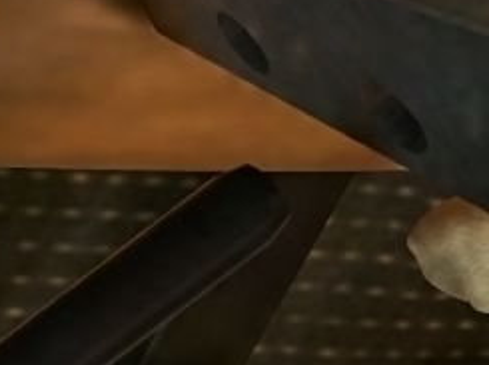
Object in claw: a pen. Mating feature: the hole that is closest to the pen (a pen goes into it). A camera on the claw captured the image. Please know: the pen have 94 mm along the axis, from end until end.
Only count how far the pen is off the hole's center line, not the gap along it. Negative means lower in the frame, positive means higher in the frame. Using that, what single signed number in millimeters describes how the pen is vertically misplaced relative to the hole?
+2.2 mm

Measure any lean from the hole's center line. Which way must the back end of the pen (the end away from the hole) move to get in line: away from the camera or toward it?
Away from the camera

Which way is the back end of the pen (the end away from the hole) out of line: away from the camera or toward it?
Toward it

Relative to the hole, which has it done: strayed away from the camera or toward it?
toward
